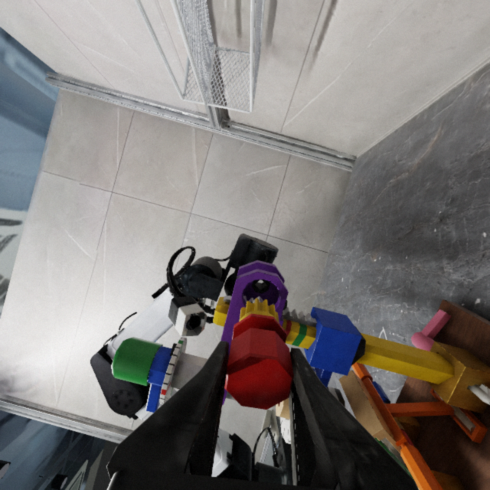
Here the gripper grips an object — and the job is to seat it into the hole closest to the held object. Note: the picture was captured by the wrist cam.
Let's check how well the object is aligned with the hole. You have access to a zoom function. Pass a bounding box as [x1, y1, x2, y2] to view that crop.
[220, 240, 320, 340]
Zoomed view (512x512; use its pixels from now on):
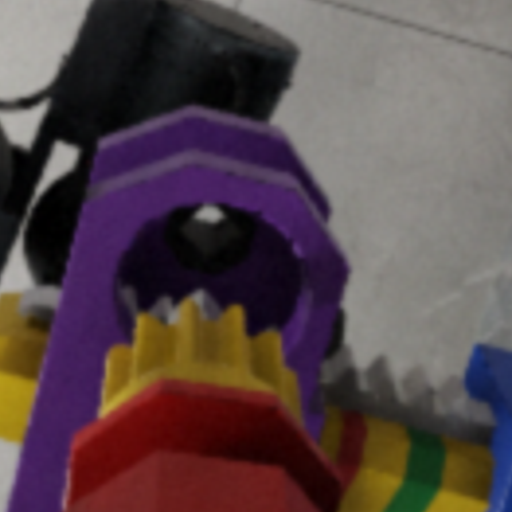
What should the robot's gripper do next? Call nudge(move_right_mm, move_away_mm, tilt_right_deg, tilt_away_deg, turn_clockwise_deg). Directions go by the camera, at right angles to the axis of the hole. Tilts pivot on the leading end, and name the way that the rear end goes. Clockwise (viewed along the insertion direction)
nudge(1.9, -4.3, 0, -6, -7)
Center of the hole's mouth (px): [209, 231]
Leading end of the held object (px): [199, 305]
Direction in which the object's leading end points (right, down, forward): [0.05, -0.28, 0.96]
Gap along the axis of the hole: 22.0 mm
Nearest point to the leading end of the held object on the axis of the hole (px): [211, 279]
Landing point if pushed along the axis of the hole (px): [199, 255]
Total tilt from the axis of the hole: 6°
